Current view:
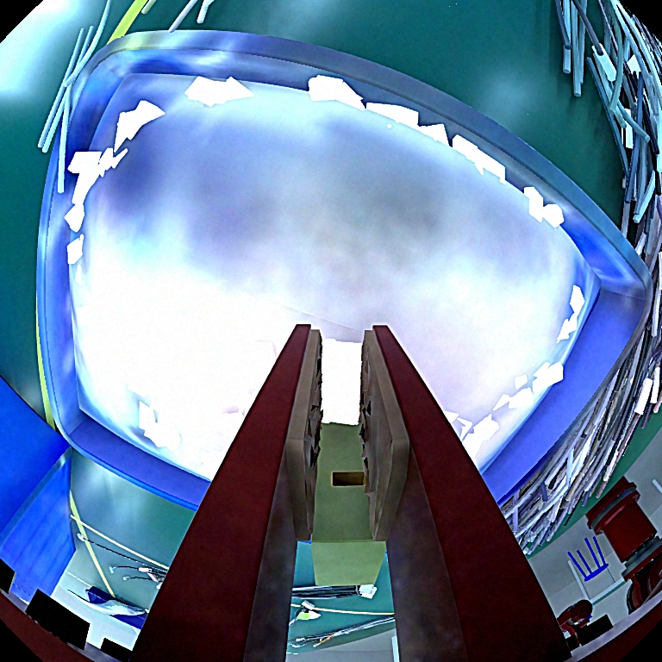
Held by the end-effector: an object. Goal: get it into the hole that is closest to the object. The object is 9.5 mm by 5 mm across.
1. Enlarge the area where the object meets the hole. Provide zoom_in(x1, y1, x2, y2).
zoom_in(230, 300, 460, 530)
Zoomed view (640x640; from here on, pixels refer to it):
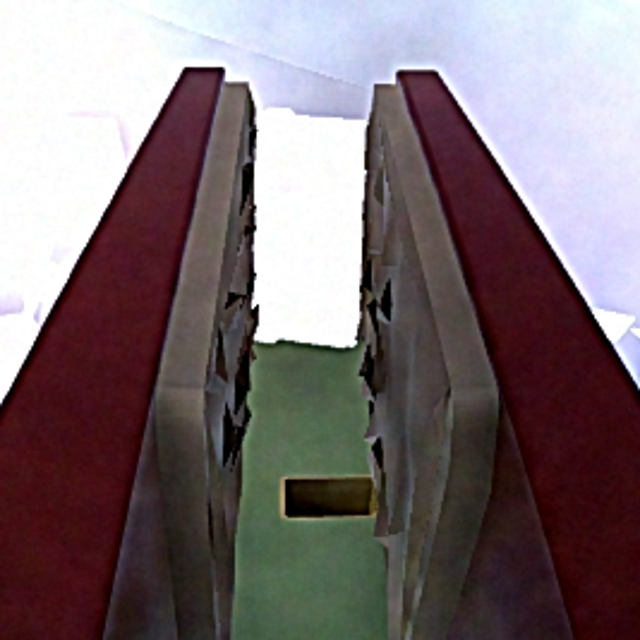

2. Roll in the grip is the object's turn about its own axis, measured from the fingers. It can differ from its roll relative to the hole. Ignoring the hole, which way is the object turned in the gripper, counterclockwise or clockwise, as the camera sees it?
It's turned clockwise in the gripper.

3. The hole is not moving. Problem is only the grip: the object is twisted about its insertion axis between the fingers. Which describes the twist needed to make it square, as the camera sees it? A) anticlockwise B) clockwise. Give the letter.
A

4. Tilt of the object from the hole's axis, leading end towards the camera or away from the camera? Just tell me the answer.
Towards

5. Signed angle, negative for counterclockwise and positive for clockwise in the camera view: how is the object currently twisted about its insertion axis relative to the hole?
17°

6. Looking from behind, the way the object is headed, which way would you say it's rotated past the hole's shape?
Clockwise.

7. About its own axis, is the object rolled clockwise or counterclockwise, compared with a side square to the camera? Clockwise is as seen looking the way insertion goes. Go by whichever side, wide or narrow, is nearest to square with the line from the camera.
Clockwise

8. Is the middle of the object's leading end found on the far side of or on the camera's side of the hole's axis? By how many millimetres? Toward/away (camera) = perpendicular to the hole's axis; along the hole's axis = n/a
Camera's side, 3.8 mm

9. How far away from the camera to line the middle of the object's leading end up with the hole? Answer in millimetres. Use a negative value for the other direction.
3.8
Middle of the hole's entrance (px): (330, 497)
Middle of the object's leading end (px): (307, 336)
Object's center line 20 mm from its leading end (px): (313, 122)
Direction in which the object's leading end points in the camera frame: [-0.01, 0.98, 0.18]
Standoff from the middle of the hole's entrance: 27.2 mm
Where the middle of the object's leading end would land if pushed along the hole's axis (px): (302, 521)
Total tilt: 12°
